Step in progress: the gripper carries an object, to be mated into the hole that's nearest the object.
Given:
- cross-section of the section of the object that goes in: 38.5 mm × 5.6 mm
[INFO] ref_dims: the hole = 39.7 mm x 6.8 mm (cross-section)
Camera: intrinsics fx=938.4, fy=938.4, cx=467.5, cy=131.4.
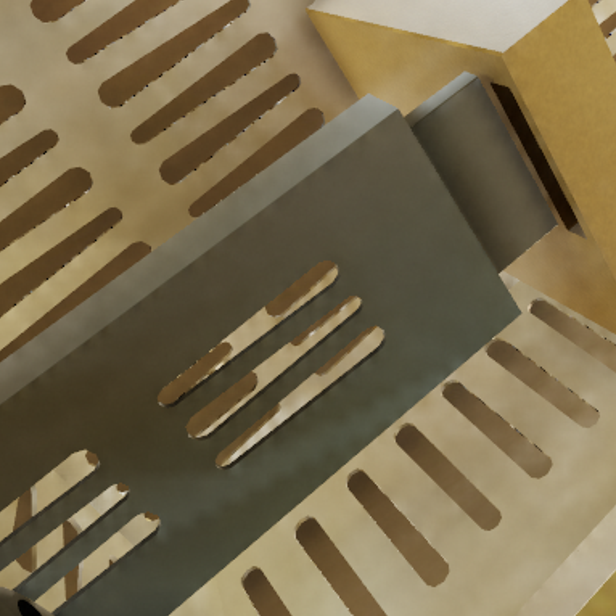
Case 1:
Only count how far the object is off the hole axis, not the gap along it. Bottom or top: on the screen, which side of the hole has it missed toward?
top

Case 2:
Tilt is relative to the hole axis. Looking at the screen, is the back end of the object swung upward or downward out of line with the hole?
upward

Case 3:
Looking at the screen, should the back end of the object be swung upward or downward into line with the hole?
downward

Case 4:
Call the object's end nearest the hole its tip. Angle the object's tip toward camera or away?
away

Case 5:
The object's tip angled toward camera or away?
toward

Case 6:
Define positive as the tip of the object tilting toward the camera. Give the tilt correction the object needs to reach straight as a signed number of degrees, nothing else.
-3.9
